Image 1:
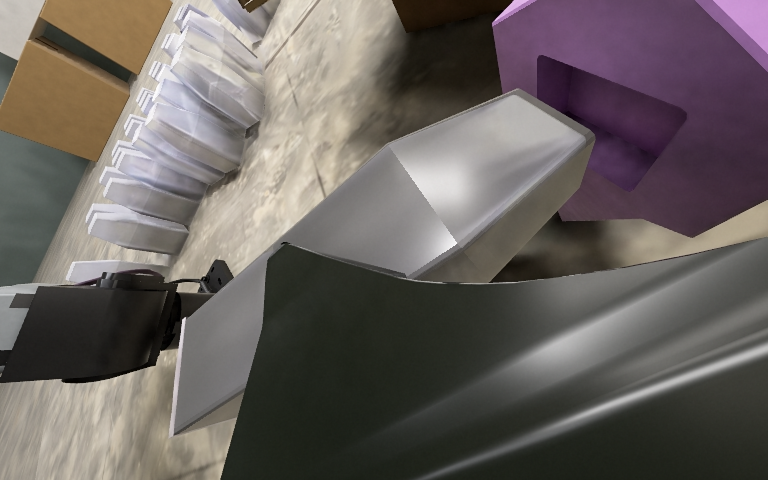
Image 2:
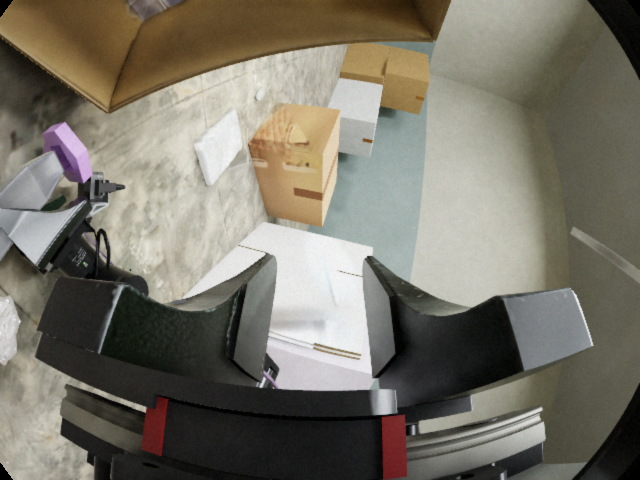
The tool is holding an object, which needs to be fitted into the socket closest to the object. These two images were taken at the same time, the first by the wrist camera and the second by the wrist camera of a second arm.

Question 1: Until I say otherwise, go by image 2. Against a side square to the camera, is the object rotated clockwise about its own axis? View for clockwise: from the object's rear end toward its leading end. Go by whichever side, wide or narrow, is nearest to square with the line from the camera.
Yes
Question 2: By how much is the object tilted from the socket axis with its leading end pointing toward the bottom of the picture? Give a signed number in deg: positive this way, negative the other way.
3
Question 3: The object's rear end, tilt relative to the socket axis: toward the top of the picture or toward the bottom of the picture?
Up
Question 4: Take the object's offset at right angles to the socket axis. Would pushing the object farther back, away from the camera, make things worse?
No
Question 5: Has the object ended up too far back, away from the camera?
No
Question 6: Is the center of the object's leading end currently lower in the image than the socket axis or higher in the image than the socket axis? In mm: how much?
Higher, 3 mm
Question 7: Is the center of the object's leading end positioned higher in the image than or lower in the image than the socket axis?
Higher
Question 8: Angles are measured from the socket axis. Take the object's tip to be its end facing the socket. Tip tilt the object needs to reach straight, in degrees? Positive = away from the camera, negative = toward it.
-3°
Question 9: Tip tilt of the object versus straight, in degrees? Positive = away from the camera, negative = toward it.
+3°
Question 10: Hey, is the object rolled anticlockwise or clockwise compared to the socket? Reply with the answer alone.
Anticlockwise
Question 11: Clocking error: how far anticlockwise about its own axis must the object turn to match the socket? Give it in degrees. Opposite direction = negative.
-2
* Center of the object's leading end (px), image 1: (548, 140)
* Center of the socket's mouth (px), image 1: (586, 127)
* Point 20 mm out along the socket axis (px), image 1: (530, 171)
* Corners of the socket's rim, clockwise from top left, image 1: (536, 52), (692, 112), (630, 193), (537, 135)
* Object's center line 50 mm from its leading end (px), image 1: (426, 226)
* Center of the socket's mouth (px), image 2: (61, 158)
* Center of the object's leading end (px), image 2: (55, 161)
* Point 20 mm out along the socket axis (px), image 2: (51, 169)
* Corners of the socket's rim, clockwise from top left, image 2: (49, 146), (60, 145), (75, 171), (63, 170)
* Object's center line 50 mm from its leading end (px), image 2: (27, 188)
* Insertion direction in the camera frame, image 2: [0.25, -0.76, 0.60]
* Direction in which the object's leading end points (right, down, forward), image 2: [0.21, -0.73, 0.66]
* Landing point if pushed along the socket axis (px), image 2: (60, 156)
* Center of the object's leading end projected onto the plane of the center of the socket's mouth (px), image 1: (576, 117)
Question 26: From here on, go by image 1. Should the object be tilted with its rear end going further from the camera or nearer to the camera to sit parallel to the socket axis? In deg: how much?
Further, 1°
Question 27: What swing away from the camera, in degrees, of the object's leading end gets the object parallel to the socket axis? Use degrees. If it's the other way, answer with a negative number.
-1
